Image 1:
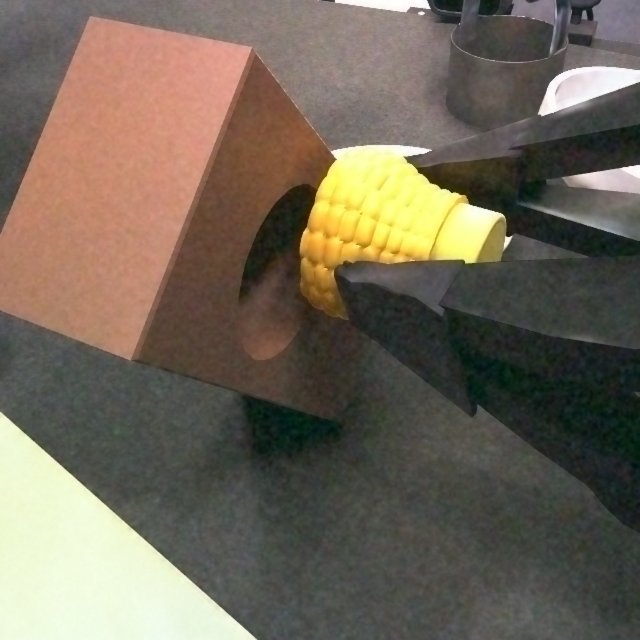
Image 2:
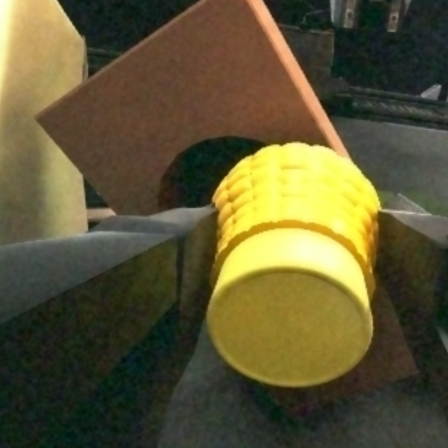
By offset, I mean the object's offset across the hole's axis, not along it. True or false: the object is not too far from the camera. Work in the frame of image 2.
True

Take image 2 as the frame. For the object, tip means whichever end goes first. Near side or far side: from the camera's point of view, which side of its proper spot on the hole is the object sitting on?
Near side

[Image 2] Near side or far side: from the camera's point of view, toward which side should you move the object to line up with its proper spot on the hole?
Far side

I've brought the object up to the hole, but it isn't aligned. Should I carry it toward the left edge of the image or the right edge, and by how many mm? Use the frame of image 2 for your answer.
The left edge, 15 mm
